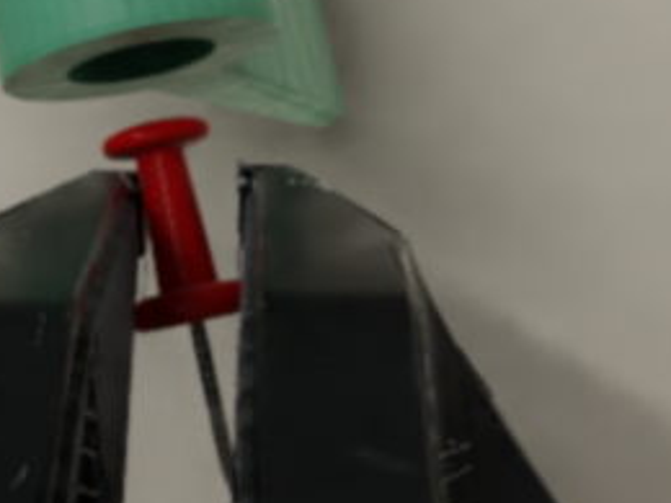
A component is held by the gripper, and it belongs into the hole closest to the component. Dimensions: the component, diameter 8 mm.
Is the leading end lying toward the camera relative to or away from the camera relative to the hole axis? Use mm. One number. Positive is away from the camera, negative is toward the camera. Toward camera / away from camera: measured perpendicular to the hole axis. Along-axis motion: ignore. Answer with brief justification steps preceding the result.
Leading end at (152, 122), hole at (141, 61)
Gap along the axis ≈ 3.4 mm
Pushed straight in, it lands at (141, 70)
Its miss has a component of 8.1 px away from the camera
Scale that way ≈ 3.48 px/mm
Offset = 8.1 / 3.48 = 2.3 mm
Answer: 2.3

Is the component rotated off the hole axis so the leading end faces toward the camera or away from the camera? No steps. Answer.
Toward

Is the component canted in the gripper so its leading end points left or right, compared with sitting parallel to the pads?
Left
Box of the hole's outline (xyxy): [66, 38, 215, 83]
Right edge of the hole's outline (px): (216, 45)
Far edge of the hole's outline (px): (144, 77)
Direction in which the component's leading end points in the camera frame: [-0.21, -0.97, 0.15]
